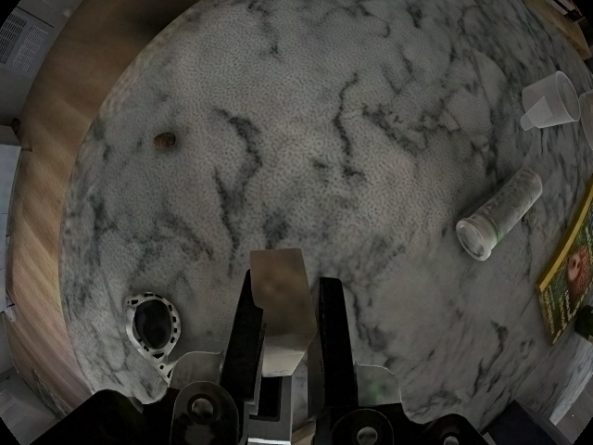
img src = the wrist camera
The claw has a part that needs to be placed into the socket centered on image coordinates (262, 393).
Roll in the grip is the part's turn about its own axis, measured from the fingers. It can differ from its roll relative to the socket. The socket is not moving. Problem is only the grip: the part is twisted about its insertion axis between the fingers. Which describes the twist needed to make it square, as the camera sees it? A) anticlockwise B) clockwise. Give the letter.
B
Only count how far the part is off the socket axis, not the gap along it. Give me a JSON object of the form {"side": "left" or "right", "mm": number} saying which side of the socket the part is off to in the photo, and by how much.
{"side": "right", "mm": 11.5}
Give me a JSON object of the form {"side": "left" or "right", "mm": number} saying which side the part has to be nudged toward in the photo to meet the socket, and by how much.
{"side": "left", "mm": 11.5}
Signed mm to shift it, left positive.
11.5 mm
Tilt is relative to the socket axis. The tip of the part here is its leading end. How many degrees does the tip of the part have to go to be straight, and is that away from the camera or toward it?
13°, toward the camera
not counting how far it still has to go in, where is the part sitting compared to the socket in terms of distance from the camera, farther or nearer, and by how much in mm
farther, 15.6 mm
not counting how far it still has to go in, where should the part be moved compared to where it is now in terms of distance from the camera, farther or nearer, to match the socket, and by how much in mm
nearer, 15.6 mm
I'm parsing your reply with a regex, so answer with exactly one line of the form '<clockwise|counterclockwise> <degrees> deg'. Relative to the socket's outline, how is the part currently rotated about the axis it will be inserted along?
counterclockwise 10 deg
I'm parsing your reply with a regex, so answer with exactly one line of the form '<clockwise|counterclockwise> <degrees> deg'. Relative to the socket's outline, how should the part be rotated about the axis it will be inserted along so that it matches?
clockwise 10 deg
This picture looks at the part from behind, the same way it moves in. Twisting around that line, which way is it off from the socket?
Counterclockwise.
